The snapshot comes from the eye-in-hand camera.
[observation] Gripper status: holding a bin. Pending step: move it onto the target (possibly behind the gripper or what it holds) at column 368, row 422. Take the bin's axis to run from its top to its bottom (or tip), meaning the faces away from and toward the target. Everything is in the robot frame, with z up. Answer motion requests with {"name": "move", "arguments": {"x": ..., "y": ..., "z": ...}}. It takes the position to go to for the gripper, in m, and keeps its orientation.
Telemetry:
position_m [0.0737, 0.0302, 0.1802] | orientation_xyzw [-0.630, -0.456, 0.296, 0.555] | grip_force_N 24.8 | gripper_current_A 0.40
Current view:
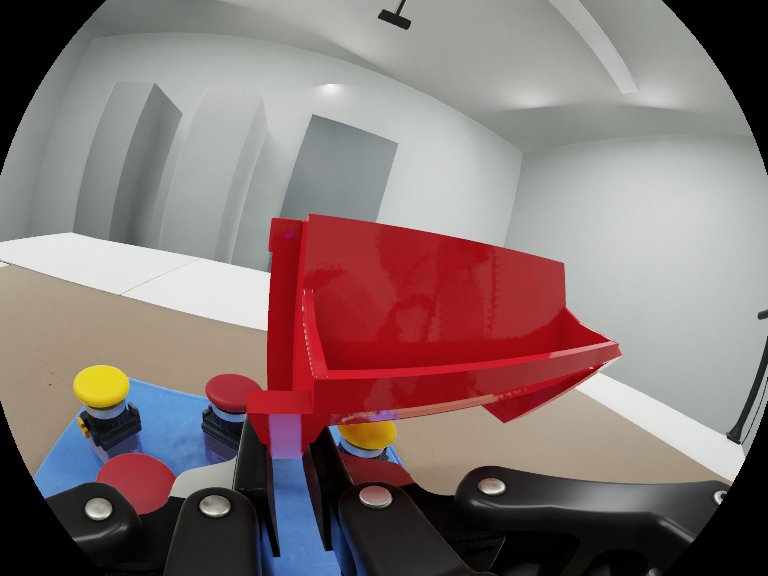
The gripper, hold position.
{"name": "move", "arguments": {"x": 0.0737, "y": 0.0302, "z": 0.1802}}
